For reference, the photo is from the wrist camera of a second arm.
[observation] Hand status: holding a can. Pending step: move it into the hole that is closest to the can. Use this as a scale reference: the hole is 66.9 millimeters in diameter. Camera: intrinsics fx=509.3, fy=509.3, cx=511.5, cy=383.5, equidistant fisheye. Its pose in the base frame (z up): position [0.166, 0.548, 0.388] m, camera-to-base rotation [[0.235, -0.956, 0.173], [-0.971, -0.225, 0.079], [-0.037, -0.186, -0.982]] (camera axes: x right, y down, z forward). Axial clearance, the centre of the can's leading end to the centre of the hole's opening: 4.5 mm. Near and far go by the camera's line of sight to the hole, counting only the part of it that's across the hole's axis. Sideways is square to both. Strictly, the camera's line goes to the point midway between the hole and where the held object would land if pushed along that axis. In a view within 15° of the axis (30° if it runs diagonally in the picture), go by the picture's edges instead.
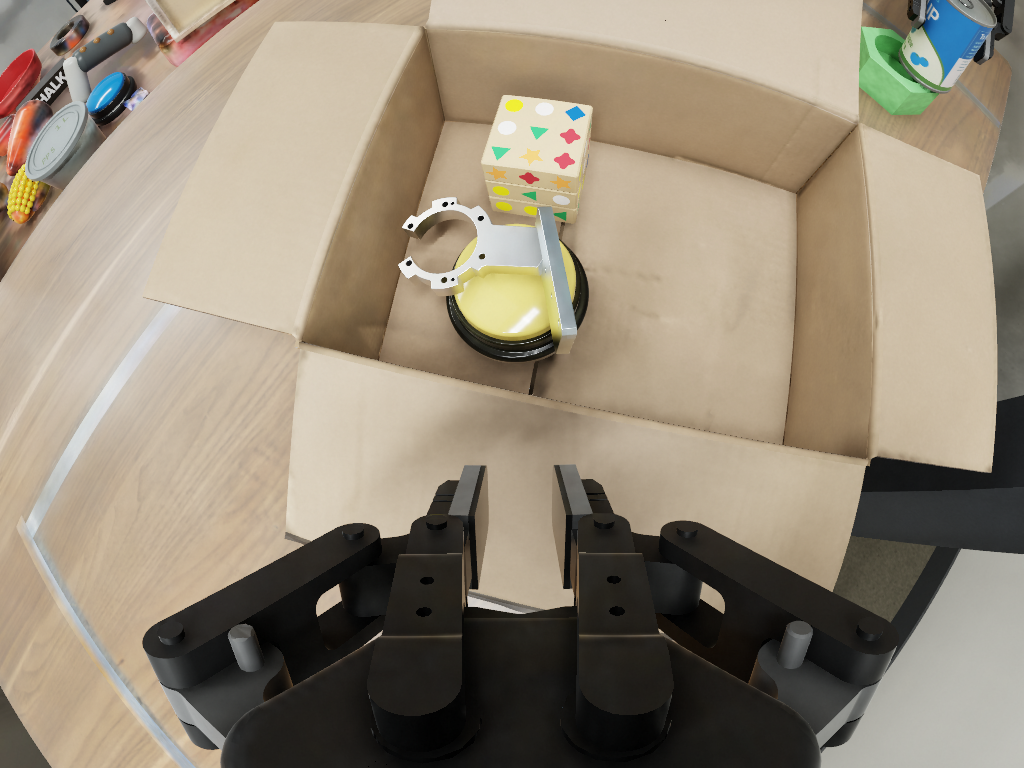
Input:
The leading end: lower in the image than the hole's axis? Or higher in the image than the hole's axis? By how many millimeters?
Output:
25.3 mm lower

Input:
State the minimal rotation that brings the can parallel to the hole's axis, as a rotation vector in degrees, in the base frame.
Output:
[7, 1, 0]

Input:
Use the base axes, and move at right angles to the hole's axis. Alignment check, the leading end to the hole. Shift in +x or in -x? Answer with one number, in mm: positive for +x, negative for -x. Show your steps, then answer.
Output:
Move down in the image ≈ -25.3 mm, along [-0.54, -0.84, 0.00]
Move away from the camera ≈ -11.1 mm, along [0.84, -0.54, 0.00]
x: -25.3 × -0.54 + -11.1 × 0.84 = 4.3 mm
Answer: 4.3

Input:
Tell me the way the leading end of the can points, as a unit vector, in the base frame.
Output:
[0.01, -0.12, -0.99]

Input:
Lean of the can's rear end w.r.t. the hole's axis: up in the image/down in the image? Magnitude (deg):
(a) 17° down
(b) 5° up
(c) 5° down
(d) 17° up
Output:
b

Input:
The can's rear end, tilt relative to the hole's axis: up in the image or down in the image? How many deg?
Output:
5° up

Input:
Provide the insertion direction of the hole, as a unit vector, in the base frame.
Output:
[0.00, 0.00, -1.00]

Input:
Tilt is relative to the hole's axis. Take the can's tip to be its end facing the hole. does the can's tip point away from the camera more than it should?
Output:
yes

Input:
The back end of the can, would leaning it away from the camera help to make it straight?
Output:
Yes

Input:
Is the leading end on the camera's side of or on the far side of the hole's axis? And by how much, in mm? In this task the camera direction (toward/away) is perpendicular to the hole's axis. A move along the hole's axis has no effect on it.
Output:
Unclear from this view: probably between 7.0 mm to the far side and 18.0 mm to the far side. A closer look or another angle would help.

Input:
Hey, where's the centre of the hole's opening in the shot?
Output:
[901, 58]

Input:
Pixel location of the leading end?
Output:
[925, 69]

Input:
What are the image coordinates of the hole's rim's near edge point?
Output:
[892, 68]

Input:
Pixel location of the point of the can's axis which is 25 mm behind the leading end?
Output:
[935, 53]

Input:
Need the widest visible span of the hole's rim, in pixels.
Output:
67

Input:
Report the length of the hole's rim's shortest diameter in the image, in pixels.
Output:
26

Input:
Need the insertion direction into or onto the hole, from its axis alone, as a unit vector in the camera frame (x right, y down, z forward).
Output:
[0.04, 0.19, 0.98]

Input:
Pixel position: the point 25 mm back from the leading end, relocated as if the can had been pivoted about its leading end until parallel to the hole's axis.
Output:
[937, 54]

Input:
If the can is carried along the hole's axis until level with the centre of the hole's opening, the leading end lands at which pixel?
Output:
[923, 72]
